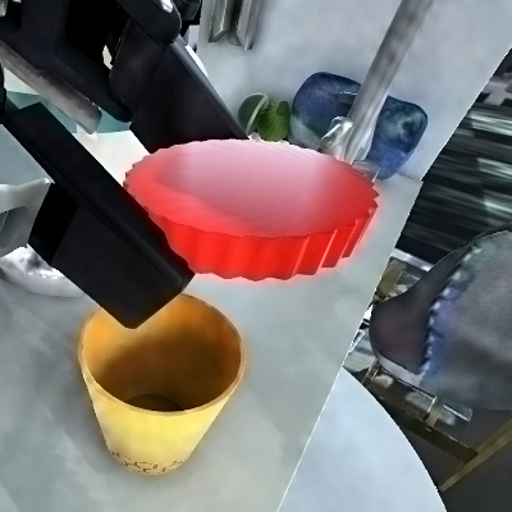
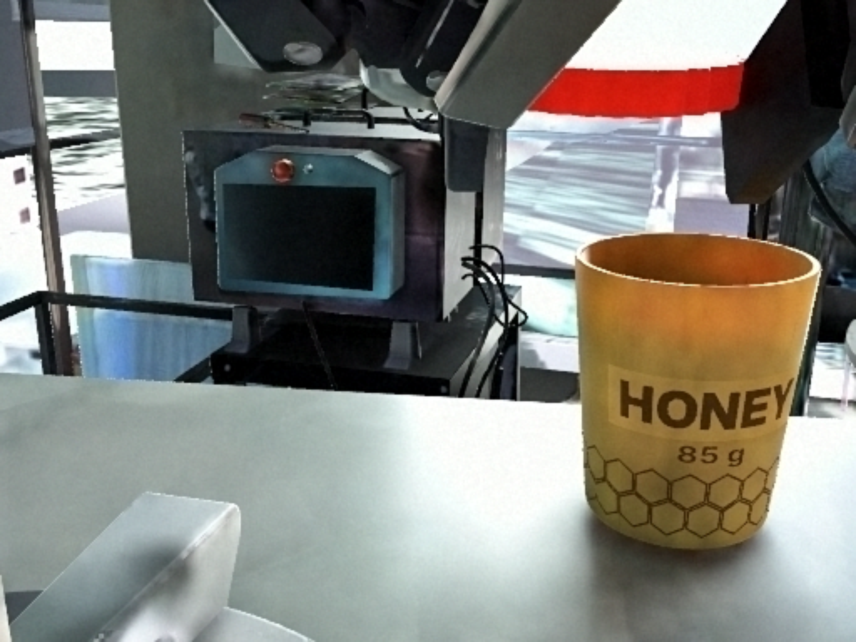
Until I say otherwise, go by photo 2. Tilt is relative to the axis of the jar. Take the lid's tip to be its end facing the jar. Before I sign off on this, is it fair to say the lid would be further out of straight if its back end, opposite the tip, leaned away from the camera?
No
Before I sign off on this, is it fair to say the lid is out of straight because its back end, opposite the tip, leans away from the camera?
No
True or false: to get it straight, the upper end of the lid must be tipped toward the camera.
False
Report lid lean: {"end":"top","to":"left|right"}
{"end":"top","to":"right"}
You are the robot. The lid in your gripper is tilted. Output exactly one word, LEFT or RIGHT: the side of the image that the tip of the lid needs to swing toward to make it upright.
RIGHT
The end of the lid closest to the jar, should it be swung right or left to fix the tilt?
It should be swung right.
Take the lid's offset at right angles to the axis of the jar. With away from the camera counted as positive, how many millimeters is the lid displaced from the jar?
2.5 mm
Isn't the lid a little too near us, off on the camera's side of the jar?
No
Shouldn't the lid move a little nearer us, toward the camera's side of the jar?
Yes
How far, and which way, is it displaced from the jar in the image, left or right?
19.2 mm left
